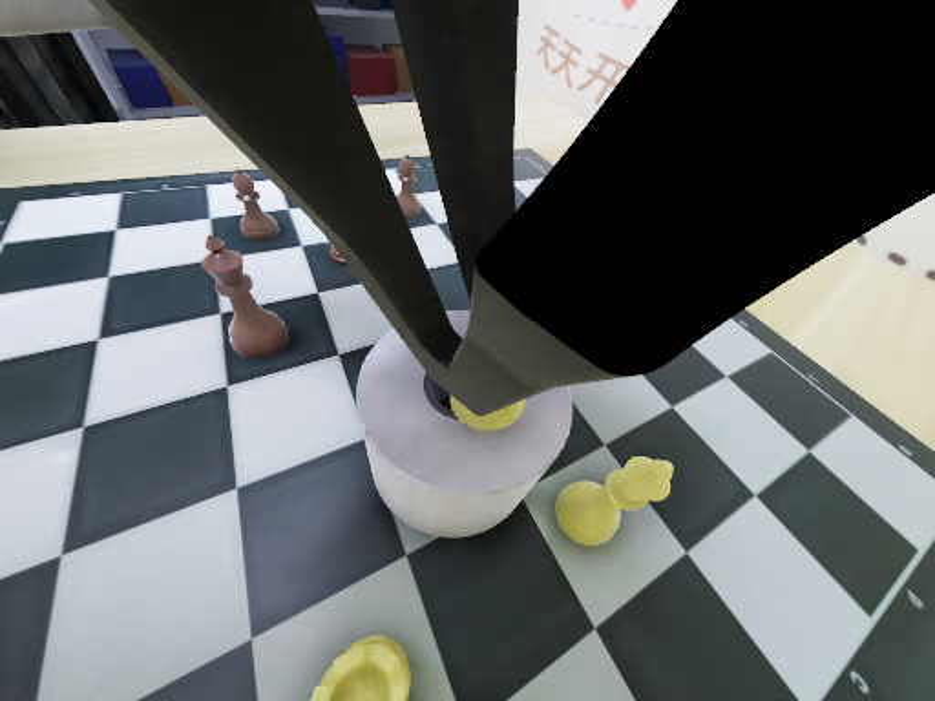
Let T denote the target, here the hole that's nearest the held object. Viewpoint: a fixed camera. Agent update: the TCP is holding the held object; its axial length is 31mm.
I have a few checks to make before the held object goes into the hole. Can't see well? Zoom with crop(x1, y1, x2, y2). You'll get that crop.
crop(400, 330, 600, 530)
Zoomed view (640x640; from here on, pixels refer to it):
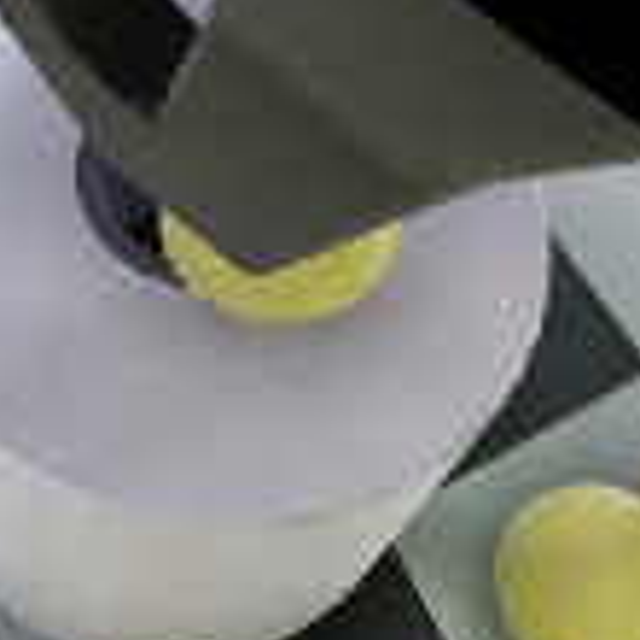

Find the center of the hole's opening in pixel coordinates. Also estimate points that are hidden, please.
(216, 171)

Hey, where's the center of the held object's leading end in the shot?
(277, 222)

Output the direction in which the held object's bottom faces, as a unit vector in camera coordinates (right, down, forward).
[-0.03, 0.59, 0.81]

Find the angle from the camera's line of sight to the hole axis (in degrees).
35°

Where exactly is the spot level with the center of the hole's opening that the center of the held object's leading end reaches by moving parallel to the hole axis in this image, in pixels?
(274, 233)

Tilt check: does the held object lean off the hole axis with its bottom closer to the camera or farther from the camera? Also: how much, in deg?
Farther, 5°

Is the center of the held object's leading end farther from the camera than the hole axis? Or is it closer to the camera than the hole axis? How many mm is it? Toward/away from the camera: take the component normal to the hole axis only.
Closer, 3.8 mm

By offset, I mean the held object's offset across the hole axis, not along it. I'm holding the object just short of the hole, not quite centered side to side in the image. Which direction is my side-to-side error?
Rightward.

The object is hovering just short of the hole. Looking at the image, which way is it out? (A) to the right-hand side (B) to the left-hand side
A

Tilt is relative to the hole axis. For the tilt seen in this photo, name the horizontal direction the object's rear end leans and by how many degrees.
Left, 5°

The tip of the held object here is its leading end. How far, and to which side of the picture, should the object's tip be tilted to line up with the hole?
5° to the left
